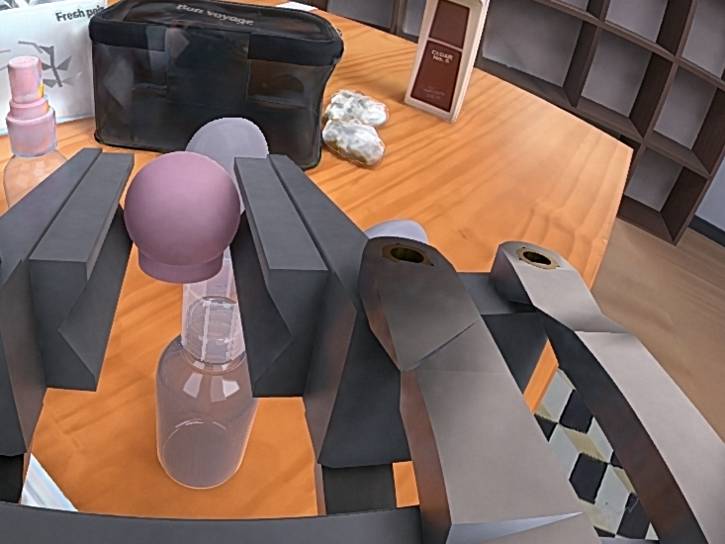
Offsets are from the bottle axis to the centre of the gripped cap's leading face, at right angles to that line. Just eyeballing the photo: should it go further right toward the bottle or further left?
It should go further right.
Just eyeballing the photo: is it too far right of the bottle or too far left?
It's too far left.
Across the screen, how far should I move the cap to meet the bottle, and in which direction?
9.7 mm to the right
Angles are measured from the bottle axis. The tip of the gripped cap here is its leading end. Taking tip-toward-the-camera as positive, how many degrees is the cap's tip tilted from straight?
13 degrees
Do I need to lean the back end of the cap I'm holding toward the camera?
Yes.
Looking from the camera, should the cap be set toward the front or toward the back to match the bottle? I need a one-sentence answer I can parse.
It should be set toward the back.
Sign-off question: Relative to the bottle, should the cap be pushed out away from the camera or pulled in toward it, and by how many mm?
Out away from the camera, 0.7 mm
